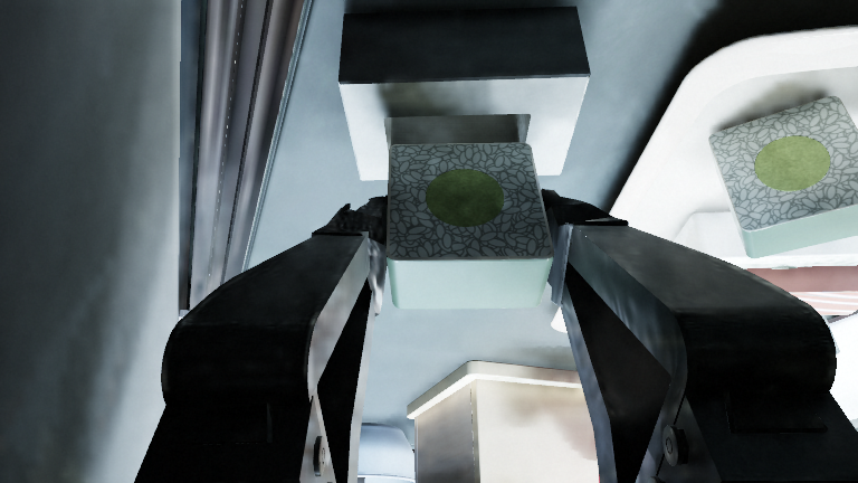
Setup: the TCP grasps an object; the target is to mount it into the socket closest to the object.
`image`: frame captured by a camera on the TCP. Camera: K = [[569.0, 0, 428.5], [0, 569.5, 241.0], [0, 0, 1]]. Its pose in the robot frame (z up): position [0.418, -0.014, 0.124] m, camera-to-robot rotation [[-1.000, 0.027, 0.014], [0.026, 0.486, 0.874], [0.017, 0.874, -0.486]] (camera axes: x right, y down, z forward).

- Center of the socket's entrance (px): (456, 143)
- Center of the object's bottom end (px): (458, 169)
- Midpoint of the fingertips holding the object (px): (461, 206)
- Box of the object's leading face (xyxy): [389, 140, 530, 195]
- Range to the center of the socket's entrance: 15.9 cm
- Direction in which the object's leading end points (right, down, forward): [-0.01, -0.80, 0.60]
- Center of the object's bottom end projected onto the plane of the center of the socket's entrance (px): (457, 147)
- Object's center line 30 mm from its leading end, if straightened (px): (463, 268)
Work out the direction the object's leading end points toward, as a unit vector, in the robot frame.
[0.00, 0.13, -0.99]
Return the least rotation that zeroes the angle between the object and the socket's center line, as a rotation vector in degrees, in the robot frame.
[-7, 0, 0]
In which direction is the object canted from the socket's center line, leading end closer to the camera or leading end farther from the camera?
Farther
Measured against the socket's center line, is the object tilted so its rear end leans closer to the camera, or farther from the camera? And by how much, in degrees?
Closer, 7°
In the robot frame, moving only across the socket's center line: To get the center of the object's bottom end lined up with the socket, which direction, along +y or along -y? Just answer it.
-y
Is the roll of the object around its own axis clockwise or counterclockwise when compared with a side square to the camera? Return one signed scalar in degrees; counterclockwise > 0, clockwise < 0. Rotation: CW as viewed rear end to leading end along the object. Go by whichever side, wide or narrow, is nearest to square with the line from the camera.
-4
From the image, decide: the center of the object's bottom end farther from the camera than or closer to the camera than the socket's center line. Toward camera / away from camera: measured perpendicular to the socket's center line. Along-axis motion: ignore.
Farther
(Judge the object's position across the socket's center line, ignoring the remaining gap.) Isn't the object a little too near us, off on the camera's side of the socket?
No
